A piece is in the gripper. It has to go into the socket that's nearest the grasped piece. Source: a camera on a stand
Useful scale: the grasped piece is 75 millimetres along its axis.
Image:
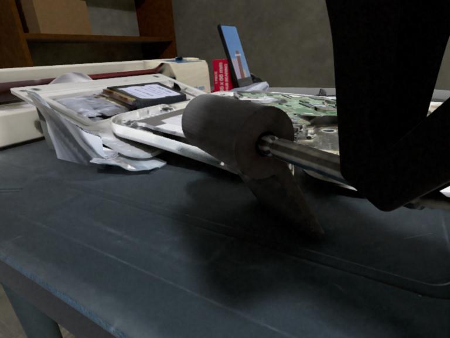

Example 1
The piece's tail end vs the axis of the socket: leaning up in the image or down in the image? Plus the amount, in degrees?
up, 2°

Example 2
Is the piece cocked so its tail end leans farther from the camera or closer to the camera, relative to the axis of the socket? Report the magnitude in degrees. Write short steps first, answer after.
Leading end at [265, 144]
50 mm back along its center line: [378, 181]
If it were straight, that would be at [385, 190]
The difference has a component of 9.8 px closer to the camera
At about 2.08 px/mm, that's 9.8 / 2.08 = 4.7 mm
Its tail end leans asin(4.7 / 50) = 5° that way, so its leading end points farther from the camera
Answer: closer, 5°
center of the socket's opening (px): [266, 144]
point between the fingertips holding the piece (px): [376, 187]
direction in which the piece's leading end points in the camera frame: [-0.42, -0.26, 0.87]
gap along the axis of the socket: 0.4 mm
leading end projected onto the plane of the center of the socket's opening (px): [264, 143]
